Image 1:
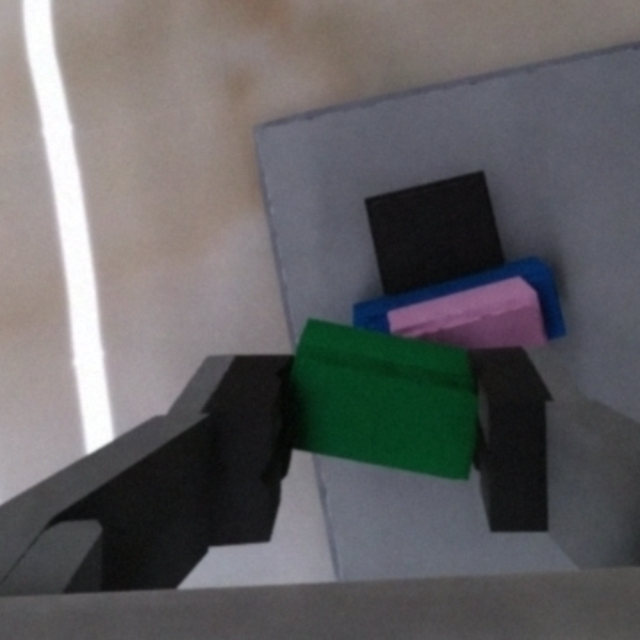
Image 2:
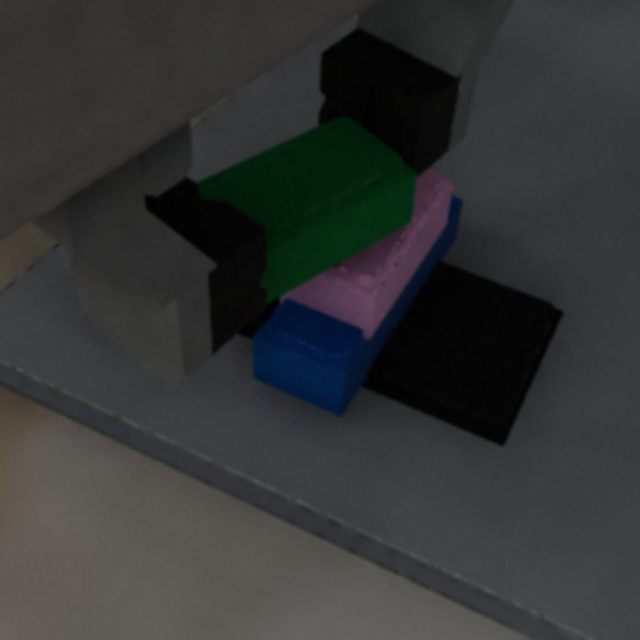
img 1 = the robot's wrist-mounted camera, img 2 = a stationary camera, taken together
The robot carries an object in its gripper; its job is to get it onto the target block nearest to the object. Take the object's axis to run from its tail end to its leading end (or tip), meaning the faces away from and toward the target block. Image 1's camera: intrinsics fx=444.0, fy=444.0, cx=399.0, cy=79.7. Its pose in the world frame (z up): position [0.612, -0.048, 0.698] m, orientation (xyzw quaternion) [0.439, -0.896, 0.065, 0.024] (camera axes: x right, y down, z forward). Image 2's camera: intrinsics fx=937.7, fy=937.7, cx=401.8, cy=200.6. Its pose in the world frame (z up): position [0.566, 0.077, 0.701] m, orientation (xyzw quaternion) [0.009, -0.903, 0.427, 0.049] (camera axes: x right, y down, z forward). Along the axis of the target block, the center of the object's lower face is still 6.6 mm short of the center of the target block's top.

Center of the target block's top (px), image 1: [476, 354]
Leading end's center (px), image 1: [382, 378]
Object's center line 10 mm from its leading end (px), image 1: [382, 414]
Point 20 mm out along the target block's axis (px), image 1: [510, 419]
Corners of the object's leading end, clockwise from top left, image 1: [307, 317], [474, 350], [458, 439], [288, 406]
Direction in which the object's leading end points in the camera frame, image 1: [-0.04, 0.08, 1.00]
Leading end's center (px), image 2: [292, 237]
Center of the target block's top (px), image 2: [373, 208]
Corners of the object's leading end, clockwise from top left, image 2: [164, 255], [344, 165], [412, 221], [229, 325]
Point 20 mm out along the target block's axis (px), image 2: [384, 105]
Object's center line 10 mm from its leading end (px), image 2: [291, 185]
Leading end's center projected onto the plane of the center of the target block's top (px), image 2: [291, 271]
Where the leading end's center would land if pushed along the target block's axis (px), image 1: [380, 359]
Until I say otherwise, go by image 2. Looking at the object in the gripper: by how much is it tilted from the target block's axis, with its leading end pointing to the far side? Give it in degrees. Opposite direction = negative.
3
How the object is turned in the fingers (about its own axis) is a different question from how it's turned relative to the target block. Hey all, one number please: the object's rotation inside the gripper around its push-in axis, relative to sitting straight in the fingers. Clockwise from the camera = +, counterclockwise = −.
12°
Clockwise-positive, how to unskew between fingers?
-12°
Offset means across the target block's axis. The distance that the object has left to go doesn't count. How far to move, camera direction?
16 mm away from the camera.
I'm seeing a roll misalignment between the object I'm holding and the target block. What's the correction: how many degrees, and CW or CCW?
24° CCW
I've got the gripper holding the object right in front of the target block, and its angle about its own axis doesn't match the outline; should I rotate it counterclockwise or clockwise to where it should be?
Rotate it 24° counterclockwise.
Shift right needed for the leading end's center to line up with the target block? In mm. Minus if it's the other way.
12
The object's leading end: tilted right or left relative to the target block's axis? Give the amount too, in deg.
2° right
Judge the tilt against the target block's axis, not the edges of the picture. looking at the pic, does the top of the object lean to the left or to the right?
left
